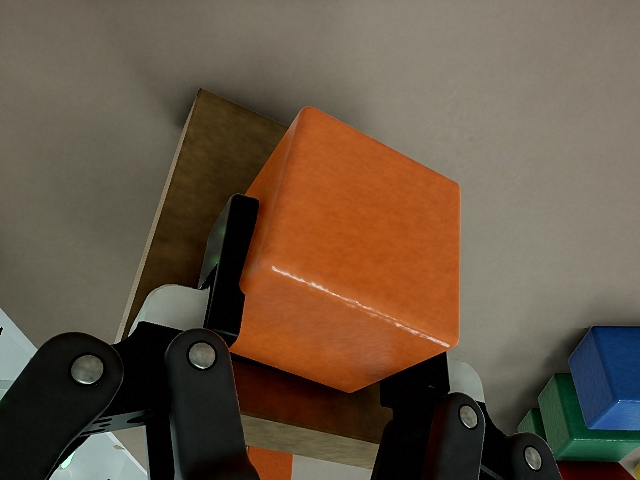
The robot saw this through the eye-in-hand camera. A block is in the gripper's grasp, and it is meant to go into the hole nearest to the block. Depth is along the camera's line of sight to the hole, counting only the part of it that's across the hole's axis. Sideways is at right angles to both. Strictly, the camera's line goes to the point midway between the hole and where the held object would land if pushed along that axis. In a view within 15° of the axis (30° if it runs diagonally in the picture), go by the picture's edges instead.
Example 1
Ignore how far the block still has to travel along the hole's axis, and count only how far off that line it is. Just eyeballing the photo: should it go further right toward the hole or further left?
It should go further right.

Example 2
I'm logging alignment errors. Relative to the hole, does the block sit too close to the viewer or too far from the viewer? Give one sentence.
It sits too close to the viewer.

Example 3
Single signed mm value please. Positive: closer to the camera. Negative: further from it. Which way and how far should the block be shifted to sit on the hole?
-2.6

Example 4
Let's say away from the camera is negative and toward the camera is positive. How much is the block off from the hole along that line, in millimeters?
+2.6 mm

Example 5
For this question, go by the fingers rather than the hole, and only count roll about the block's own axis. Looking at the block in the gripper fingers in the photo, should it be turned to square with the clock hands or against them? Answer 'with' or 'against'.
against

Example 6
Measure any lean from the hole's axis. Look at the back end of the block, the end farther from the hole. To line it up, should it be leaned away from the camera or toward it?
Away

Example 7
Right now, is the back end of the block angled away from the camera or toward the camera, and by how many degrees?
Toward the camera, 5 degrees

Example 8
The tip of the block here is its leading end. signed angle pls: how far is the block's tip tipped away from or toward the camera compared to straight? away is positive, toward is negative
+5°

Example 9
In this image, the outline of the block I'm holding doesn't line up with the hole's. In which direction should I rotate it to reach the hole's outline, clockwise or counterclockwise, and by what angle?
Counterclockwise, 5°.

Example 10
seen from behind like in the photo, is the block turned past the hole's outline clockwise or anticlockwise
clockwise

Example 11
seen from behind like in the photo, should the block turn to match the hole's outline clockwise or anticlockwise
anticlockwise
